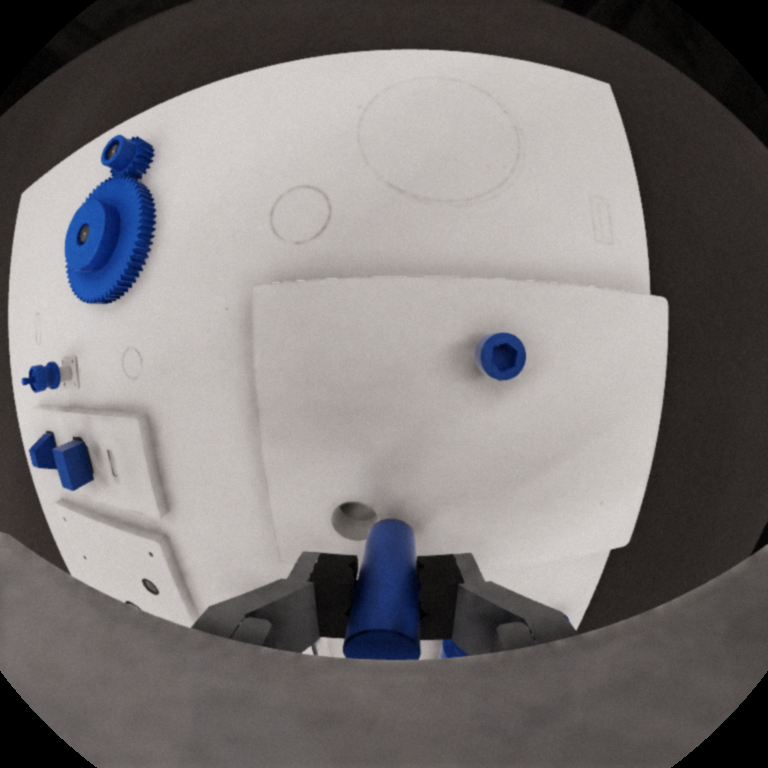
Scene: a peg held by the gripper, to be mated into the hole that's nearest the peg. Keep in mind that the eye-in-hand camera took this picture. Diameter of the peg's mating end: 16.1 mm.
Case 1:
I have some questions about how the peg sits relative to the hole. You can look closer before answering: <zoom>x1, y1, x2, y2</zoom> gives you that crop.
<zoom>280, 410, 560, 690</zoom>
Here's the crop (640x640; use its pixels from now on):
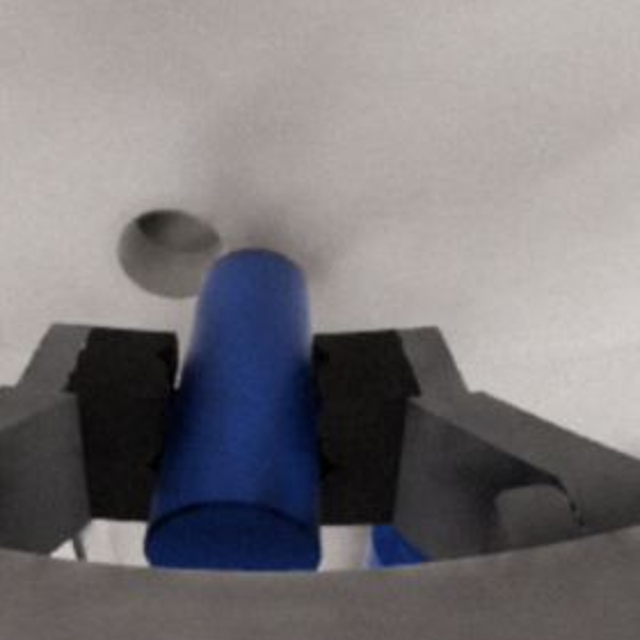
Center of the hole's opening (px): [171, 256]
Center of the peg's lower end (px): [254, 294]
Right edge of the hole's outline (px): [225, 264]
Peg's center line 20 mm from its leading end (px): [248, 374]
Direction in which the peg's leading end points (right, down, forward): [0.06, -0.07, 1.00]
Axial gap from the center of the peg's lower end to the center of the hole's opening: 0.0076 m
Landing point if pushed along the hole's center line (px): [256, 265]

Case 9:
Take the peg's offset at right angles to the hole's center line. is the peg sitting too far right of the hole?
yes

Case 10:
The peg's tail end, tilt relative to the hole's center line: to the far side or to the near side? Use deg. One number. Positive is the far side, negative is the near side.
-5

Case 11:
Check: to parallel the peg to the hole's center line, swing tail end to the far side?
Yes

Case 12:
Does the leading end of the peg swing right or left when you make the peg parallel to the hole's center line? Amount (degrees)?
1° left

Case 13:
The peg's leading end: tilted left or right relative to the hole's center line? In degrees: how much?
1° right
